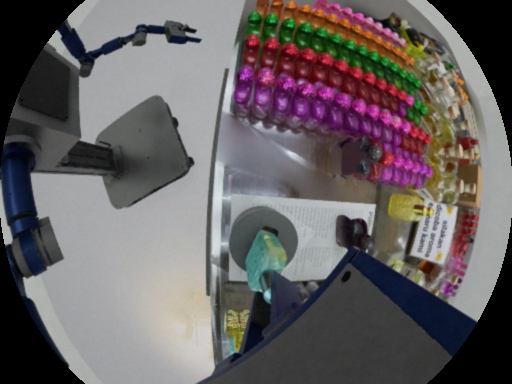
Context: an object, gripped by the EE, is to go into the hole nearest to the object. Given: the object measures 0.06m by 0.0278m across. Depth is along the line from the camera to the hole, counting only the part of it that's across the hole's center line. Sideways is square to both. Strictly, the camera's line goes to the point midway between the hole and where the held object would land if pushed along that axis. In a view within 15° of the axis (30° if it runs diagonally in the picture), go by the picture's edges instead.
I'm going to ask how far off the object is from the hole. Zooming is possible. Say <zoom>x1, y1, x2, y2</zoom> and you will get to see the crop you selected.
<zoom>200, 190, 300, 290</zoom>
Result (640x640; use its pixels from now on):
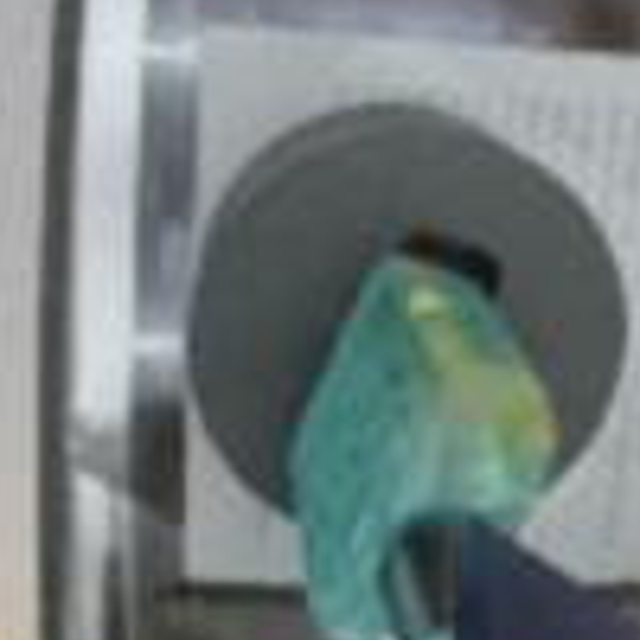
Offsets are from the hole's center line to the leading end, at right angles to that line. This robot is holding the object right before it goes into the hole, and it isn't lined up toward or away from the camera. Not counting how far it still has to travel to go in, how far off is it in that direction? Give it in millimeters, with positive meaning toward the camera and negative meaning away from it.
+5 mm
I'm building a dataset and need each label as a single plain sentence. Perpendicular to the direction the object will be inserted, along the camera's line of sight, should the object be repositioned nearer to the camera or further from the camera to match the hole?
It should be repositioned further from the camera.
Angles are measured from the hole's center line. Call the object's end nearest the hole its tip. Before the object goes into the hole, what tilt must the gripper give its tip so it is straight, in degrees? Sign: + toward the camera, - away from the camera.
-4°
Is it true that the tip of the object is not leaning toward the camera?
No
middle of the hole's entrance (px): [413, 351]
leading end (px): [384, 377]
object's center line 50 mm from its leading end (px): [419, 487]
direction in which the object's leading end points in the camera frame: [-0.11, -0.12, 0.99]
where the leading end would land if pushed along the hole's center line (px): [374, 347]
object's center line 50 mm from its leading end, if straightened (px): [415, 469]
